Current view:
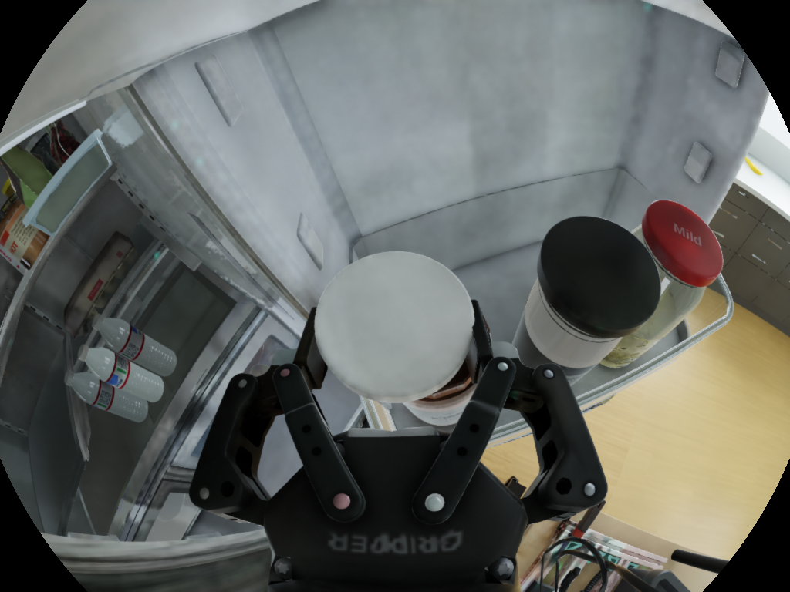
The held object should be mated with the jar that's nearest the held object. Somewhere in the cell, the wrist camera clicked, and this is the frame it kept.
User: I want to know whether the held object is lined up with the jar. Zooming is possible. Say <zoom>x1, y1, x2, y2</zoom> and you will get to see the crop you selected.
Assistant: <zoom>230, 230, 550, 550</zoom>
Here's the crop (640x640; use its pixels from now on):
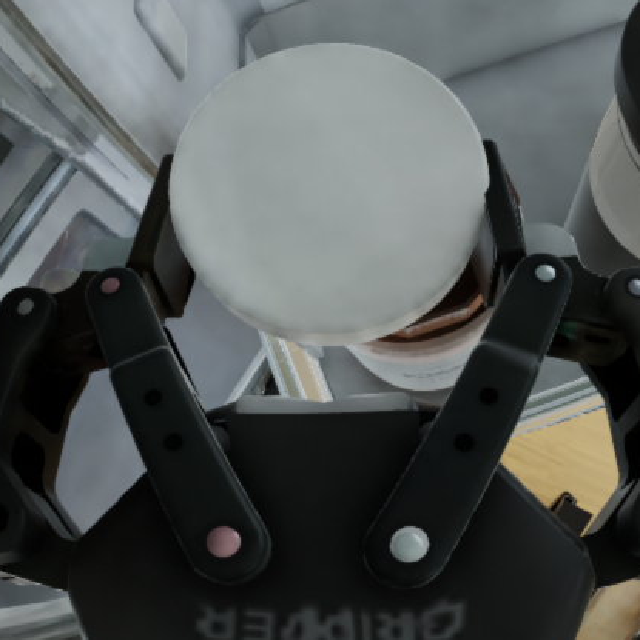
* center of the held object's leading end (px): x=330, y=197
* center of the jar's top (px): x=400, y=211
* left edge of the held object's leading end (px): x=187, y=240
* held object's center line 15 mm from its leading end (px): x=326, y=170
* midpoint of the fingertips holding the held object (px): x=329, y=152
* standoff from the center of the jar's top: 23 mm
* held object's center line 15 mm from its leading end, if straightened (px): x=316, y=169
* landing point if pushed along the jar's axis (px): x=347, y=232
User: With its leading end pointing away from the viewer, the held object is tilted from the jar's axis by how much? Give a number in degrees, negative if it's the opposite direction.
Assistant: +5
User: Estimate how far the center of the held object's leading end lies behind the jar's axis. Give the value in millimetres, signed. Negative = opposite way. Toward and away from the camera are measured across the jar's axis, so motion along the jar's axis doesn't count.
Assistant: 0
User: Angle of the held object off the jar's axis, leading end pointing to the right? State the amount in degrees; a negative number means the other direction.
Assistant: -8
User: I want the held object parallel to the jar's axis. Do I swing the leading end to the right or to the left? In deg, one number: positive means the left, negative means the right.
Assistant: -8
